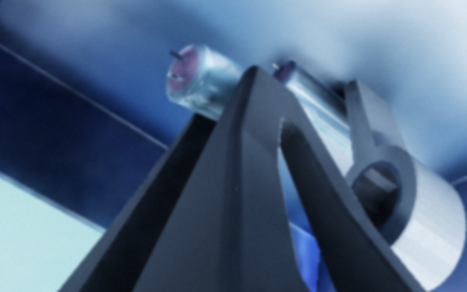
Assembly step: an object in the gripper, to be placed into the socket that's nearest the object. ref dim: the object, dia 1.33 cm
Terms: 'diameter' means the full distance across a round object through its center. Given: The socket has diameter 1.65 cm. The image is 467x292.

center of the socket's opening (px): [372, 197]
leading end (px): [300, 130]
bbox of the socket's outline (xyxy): [349, 166, 397, 232]
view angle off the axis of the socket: 51 degrees
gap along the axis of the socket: 23.7 mm
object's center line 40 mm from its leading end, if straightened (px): [178, 43]
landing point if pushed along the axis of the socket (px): [364, 175]

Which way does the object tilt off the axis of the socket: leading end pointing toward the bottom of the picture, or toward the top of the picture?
up

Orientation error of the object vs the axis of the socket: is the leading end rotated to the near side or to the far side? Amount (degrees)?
far side, 18 degrees

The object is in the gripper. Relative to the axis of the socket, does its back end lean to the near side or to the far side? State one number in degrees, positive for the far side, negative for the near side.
-18

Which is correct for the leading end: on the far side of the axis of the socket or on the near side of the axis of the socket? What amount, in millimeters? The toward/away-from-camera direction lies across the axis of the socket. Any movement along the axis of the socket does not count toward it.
far side, 6.9 mm
